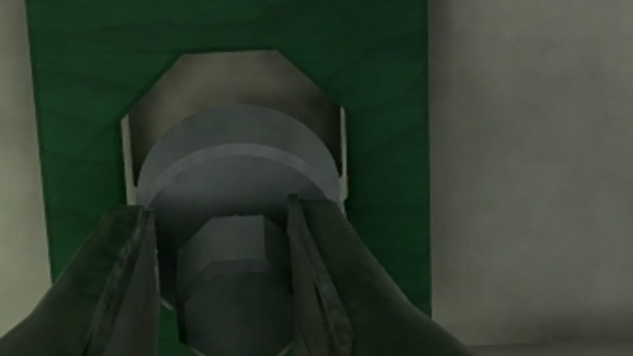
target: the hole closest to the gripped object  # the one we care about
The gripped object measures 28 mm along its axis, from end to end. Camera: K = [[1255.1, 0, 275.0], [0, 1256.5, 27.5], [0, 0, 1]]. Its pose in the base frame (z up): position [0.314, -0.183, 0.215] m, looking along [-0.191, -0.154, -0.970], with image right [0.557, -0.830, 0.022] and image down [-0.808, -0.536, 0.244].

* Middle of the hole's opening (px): (235, 161)
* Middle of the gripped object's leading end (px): (239, 192)
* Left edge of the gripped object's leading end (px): (137, 191)
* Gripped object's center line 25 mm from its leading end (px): (241, 304)
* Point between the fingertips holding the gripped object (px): (236, 185)
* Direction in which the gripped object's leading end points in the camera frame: [-0.04, -0.37, 0.93]
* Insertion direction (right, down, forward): [-0.02, -0.24, 0.97]
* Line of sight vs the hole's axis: 20°
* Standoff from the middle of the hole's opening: 3 mm
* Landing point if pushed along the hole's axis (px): (239, 184)
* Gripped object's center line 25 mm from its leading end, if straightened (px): (237, 277)

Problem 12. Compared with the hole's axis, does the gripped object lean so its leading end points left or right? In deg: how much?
Left, 1°

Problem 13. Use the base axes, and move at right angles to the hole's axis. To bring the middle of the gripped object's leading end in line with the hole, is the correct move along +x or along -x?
+x

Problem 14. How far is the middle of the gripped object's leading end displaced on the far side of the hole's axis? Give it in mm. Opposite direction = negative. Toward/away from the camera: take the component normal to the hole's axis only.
3

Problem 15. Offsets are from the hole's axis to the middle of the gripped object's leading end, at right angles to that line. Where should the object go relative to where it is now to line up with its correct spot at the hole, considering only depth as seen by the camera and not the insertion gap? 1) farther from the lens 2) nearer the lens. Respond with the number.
2

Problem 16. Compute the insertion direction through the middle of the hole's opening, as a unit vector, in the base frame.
[0.00, 0.00, -1.00]

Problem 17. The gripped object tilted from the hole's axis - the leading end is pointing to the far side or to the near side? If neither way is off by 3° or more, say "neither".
Near side

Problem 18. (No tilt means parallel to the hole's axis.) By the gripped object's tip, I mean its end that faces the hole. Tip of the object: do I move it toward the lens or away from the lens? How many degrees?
Away from the lens, 8°

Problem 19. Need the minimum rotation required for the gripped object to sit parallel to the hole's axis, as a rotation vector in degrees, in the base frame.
[-5, 6, 0]

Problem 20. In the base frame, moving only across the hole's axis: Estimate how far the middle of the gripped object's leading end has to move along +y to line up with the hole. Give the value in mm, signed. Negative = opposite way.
2

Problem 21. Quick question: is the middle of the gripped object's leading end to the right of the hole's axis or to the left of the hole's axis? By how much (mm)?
Right, 1 mm
